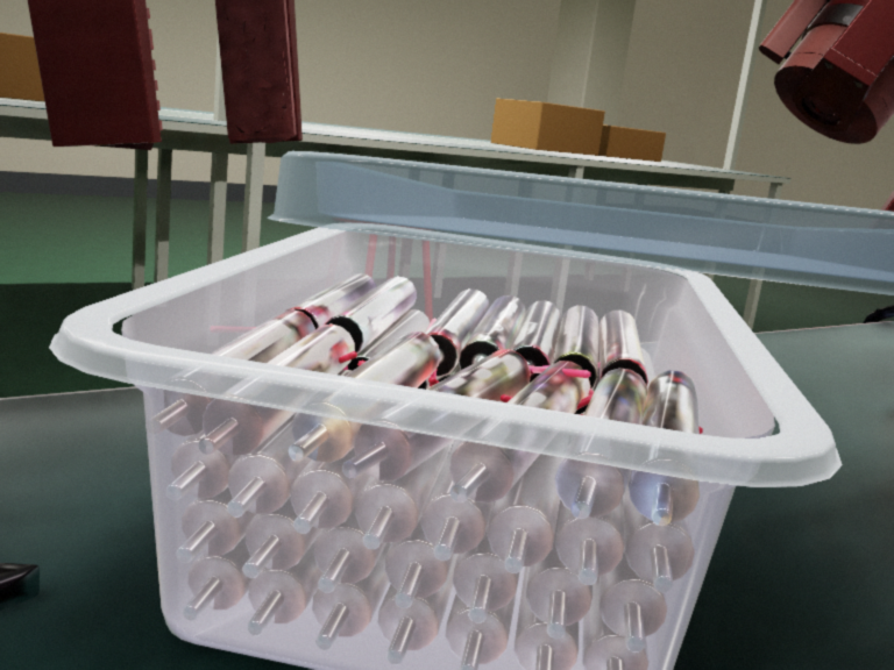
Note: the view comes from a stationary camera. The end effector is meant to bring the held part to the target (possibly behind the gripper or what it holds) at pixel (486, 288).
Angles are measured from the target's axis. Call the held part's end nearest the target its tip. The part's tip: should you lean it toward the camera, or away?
away

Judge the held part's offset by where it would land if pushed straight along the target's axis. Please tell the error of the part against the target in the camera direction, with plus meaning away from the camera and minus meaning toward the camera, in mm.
+9 mm

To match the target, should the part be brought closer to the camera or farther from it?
Closer

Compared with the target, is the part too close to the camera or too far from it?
Too far

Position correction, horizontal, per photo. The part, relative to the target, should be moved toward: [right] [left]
Left

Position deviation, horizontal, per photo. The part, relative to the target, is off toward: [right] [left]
Right

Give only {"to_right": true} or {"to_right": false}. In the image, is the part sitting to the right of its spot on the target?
{"to_right": true}
